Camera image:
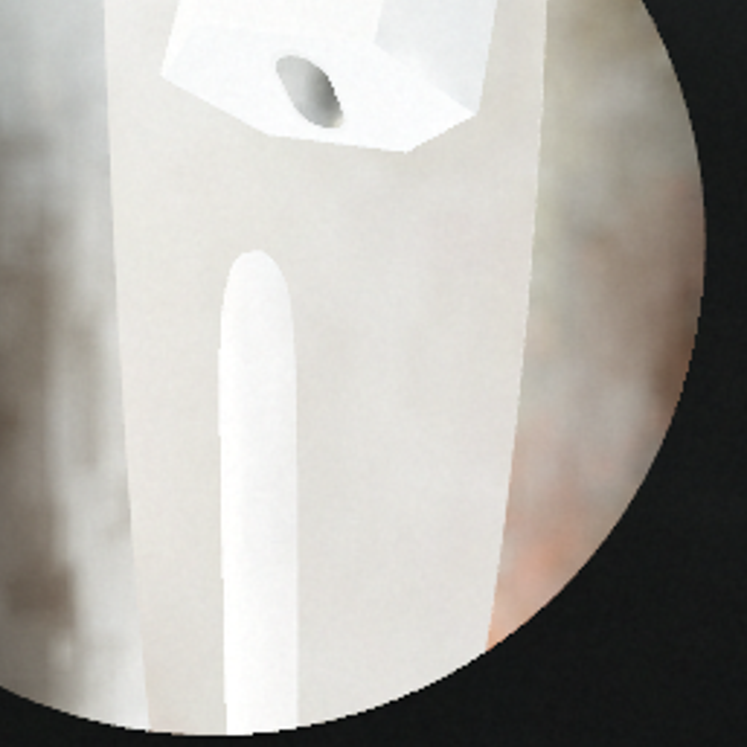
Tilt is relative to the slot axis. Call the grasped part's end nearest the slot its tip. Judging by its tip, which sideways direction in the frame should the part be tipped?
Right
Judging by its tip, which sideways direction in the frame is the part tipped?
Left
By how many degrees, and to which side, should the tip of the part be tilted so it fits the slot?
13° to the right
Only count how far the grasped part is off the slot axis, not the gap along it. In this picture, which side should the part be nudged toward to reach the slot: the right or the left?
It should be nudged toward the right.
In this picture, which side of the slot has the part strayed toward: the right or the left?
It has strayed toward the left.
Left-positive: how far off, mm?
2 mm
